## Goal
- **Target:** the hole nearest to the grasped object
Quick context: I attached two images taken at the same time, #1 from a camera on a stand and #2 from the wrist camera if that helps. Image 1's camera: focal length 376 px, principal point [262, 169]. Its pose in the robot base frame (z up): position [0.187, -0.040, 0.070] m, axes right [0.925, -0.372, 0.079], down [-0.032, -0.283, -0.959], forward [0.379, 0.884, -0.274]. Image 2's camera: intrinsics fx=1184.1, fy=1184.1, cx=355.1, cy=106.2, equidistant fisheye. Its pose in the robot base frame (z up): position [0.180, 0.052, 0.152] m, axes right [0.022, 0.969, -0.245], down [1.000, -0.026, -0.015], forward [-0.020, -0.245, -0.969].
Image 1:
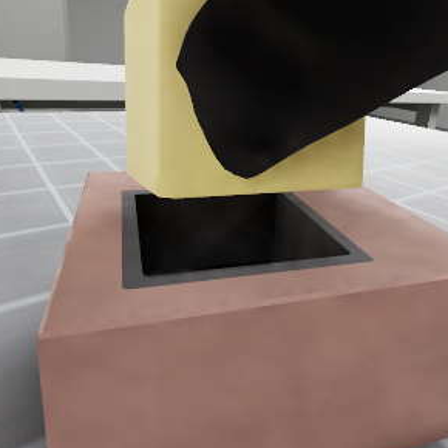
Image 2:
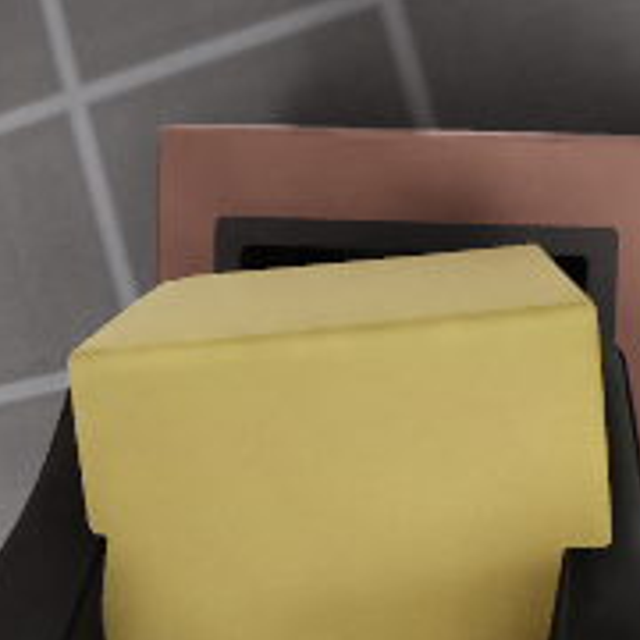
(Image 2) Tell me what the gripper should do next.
Swing the grasped object's rear end 12 degrees to the left, pivoting on its leading end. Twist it 6 degrees clockwise, as seen from its rear end. Shift the grasped object 2 mm to the right. Then guide it straight in.
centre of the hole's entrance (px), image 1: [229, 220]
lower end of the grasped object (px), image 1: [232, 181]
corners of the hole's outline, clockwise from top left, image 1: [134, 193], [278, 188], [352, 254], [139, 277]
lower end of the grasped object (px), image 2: [366, 442]
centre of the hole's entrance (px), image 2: [403, 424]
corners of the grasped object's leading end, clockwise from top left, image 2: [165, 272], [539, 242], [560, 596], [205, 619]
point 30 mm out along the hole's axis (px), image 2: [321, 518]
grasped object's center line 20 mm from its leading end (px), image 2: [357, 512]
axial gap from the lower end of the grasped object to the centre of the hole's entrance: 9 mm
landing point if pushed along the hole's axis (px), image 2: [387, 420]
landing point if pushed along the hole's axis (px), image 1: [229, 223]
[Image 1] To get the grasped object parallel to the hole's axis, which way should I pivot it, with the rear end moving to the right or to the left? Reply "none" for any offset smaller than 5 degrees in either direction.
none
